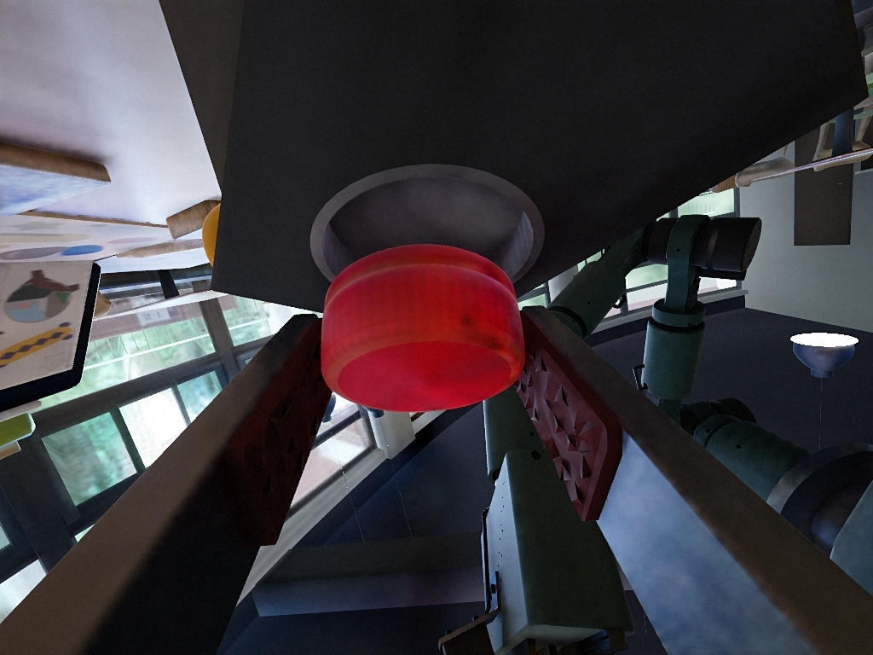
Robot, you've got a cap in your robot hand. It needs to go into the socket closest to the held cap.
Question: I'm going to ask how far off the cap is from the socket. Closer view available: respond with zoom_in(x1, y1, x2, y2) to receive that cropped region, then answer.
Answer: zoom_in(230, 120, 620, 510)
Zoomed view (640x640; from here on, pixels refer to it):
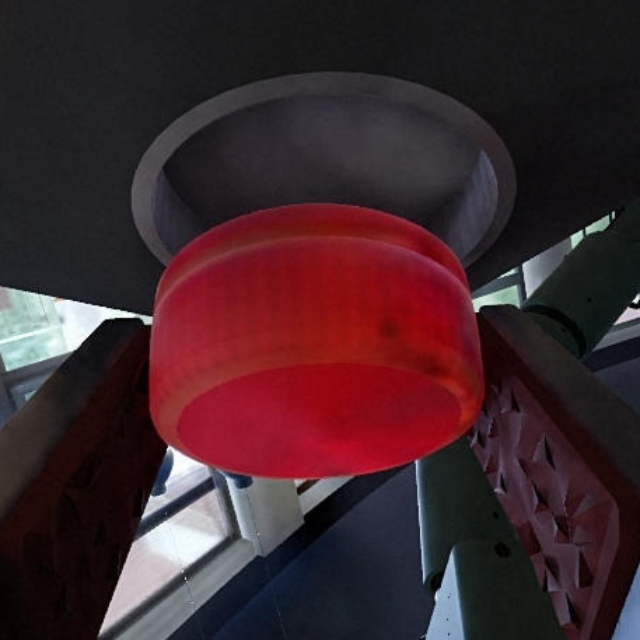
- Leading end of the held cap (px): [314, 314]
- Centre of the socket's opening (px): [326, 229]
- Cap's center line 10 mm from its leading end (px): [318, 379]
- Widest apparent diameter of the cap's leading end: 310 px
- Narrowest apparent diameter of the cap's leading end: 183 px
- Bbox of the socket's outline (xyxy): [150, 91, 497, 306]
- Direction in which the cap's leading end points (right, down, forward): [-0.07, -0.84, 0.53]
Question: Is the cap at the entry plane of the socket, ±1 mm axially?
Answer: No
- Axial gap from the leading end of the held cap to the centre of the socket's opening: 8 mm
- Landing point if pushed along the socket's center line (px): [312, 264]
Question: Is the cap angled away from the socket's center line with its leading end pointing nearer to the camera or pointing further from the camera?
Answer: Further
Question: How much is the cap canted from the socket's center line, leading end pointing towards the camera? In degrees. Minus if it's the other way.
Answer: -8
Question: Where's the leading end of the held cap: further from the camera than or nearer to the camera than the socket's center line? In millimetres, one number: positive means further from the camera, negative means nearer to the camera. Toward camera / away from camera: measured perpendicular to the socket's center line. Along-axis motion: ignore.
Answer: 8
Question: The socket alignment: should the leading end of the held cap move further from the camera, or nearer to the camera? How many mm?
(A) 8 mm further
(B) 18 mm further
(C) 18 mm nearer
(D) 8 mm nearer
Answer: D
